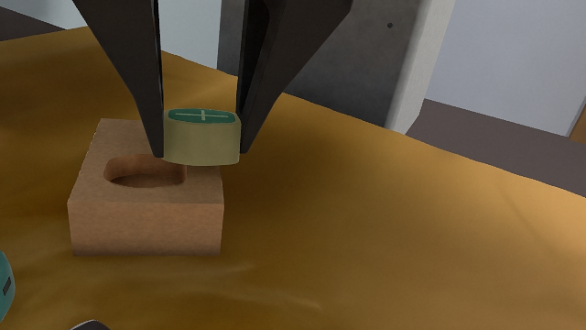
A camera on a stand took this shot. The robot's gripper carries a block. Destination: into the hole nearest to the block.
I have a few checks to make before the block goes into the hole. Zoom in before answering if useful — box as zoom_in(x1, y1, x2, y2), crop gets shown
zoom_in(70, 10, 340, 280)
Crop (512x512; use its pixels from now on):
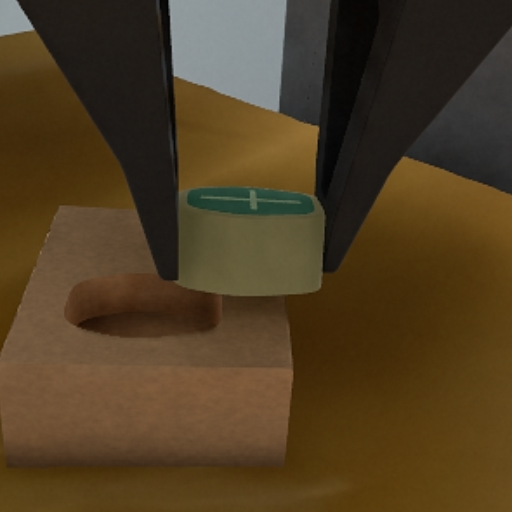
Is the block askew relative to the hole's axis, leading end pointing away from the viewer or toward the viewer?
Toward
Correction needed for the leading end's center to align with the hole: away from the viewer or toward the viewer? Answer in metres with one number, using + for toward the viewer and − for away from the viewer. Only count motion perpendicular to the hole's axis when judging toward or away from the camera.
+0.0004
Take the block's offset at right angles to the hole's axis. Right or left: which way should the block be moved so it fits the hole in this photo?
left
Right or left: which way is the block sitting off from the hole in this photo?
right
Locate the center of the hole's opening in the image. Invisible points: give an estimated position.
(145, 304)
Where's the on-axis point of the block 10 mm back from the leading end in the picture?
(250, 229)
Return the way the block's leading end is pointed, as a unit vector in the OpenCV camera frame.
[-0.11, 0.93, 0.34]
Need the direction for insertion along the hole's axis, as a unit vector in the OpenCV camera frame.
[-0.15, 0.85, 0.50]
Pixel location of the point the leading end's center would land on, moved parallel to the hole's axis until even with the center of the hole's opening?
(246, 305)
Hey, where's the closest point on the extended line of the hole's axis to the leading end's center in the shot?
(145, 272)
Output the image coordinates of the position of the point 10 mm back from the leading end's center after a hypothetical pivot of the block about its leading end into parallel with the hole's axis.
(250, 232)
